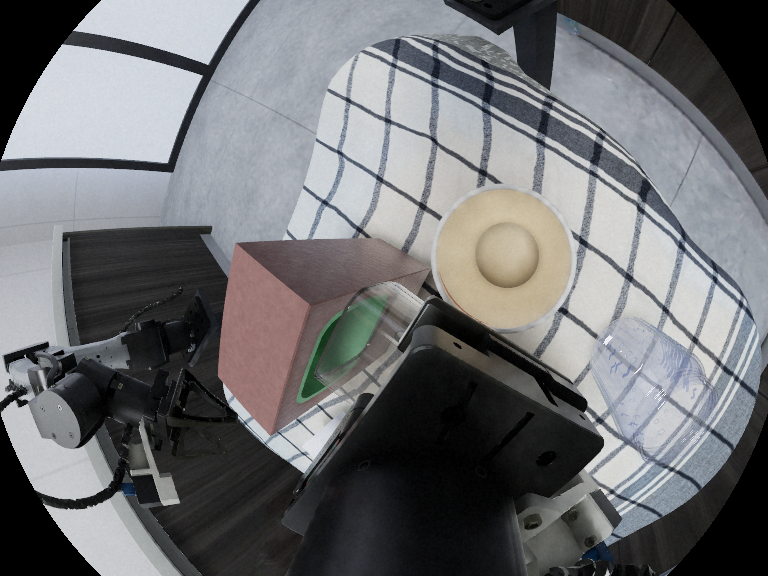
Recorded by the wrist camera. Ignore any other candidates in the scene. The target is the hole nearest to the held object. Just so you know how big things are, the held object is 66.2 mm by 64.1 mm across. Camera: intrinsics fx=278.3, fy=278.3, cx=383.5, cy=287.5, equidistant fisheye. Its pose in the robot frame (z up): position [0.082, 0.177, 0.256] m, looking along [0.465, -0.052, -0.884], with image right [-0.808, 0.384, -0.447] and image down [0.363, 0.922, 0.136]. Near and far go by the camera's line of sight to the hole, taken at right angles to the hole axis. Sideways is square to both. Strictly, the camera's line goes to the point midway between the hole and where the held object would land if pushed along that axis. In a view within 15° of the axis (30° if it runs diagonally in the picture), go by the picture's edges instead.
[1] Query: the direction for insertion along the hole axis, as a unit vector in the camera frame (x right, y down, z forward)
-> [-0.80, -0.51, 0.32]
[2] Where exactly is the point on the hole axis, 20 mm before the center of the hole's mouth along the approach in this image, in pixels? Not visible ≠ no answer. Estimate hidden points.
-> [369, 367]
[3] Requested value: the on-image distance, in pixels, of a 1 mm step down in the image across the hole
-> 1.6
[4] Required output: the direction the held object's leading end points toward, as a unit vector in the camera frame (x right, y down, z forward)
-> [-0.79, -0.53, 0.32]
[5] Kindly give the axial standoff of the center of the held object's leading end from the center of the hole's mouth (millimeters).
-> 3.2 mm
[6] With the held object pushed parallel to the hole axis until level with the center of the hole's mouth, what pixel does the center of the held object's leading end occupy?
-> [355, 325]
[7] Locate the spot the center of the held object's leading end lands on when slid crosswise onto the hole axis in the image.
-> [348, 351]
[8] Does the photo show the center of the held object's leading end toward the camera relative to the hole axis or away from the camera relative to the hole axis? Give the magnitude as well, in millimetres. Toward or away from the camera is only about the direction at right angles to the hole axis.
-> Toward, 10.6 mm
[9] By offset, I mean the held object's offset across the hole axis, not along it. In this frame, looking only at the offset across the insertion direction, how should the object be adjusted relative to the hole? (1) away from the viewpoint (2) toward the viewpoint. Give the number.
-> 1
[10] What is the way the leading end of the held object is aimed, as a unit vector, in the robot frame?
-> [0.59, -0.81, 0.00]
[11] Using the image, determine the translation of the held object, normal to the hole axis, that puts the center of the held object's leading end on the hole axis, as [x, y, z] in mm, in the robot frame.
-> [14.8, 11.3, -0.2]
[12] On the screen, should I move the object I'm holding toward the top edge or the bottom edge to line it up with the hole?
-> bottom
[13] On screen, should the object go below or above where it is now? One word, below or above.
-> below
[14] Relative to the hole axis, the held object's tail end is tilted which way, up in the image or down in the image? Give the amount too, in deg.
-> Down, 1°
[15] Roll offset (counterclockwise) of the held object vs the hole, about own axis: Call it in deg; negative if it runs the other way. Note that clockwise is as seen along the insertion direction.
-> -7
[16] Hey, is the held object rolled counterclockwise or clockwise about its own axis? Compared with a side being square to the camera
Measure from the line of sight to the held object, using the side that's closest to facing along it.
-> Counterclockwise
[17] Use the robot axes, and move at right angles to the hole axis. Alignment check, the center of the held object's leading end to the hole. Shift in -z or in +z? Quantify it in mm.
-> -z, 0.2 mm
